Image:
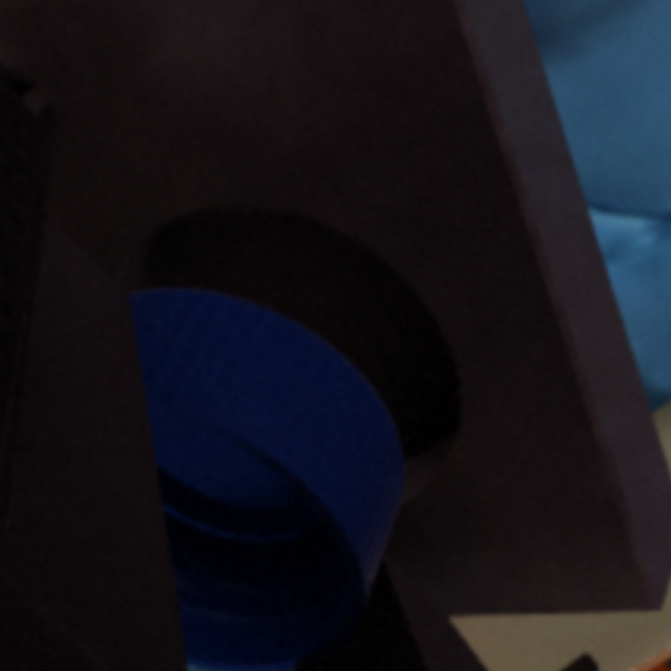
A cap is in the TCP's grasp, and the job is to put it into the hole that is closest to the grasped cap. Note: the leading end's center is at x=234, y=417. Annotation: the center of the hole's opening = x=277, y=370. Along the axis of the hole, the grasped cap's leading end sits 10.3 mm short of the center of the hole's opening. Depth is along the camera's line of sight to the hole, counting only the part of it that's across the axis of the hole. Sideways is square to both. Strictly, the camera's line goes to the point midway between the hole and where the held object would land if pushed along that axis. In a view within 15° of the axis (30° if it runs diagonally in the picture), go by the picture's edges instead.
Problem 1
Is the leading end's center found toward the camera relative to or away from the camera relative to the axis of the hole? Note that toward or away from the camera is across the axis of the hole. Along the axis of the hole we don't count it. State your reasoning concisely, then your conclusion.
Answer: Leading end at x=234, y=417, hole at x=277, y=370
Gap along the axis ≈ 10.3 mm
Pushed straight in, it lands at x=277, y=351
Its miss has a component of 16.0 px toward the camera
Scale that way ≈ 8.49 px/mm
Offset = 16.0 / 8.49 = 1.9 mm
Answer: Toward

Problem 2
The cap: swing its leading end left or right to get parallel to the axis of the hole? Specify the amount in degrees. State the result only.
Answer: Right, 5°

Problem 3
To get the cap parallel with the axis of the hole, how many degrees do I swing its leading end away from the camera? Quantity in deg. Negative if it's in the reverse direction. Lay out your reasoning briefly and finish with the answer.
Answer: Leading end at x=234, y=417
10 mm back along its center line: x=190, y=505
If it were straight, that would be at x=186, y=489
The difference has a component of 12.6 px away from the camera
At about 8.78 px/mm, that's 12.6 / 8.78 = 1.4 mm
Its back end leans asin(1.4 / 10) = 8° that way, so its leading end points toward the camera
Answer: +8
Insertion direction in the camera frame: [0.37, -0.47, 0.80]
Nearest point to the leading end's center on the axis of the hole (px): x=234, y=437
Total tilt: 10°
